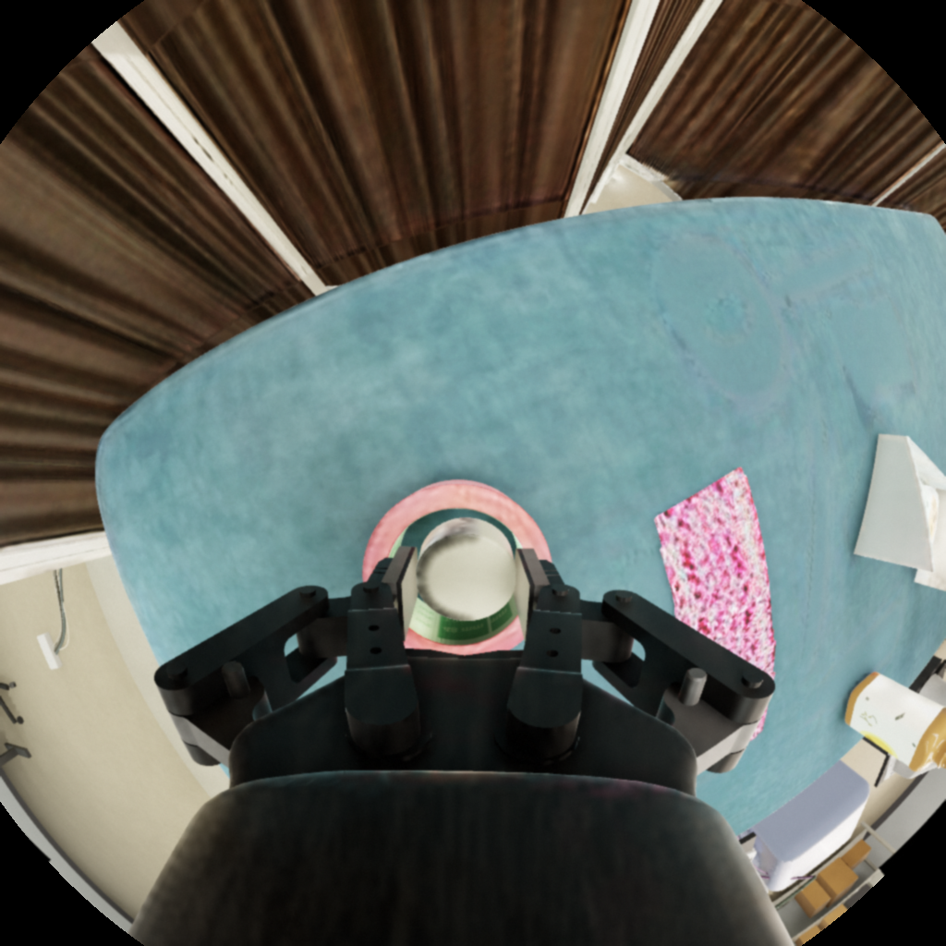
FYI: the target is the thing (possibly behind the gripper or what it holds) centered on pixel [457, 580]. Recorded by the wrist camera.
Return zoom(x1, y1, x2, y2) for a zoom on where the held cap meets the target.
zoom(300, 410, 630, 740)
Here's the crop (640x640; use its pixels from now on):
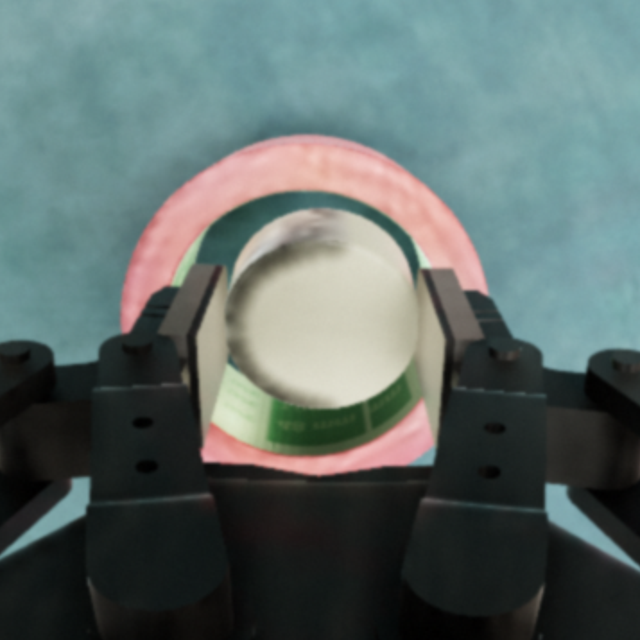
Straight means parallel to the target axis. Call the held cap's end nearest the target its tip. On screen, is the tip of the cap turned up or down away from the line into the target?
up
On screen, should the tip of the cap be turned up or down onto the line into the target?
down
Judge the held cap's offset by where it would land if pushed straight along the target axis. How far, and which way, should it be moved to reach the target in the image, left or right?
4.5 mm left
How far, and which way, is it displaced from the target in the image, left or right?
4.5 mm right
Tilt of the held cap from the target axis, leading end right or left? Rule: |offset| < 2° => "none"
none
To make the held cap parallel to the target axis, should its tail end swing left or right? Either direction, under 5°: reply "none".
none
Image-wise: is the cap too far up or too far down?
Too far up
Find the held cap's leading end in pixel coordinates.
[322, 290]
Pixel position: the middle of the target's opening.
[304, 330]
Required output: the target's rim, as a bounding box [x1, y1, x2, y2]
[163, 190, 446, 456]
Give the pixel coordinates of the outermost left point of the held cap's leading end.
[232, 289]
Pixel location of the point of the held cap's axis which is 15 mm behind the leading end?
[321, 323]
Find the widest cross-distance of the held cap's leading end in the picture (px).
180 px
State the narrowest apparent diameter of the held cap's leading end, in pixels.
159 px
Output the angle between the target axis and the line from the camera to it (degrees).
17°
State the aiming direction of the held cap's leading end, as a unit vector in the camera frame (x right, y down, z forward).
[-0.01, -0.25, 0.97]
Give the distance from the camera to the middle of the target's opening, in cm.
20.6 cm
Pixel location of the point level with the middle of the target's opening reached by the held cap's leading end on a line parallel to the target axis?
[321, 264]
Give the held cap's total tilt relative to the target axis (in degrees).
13°
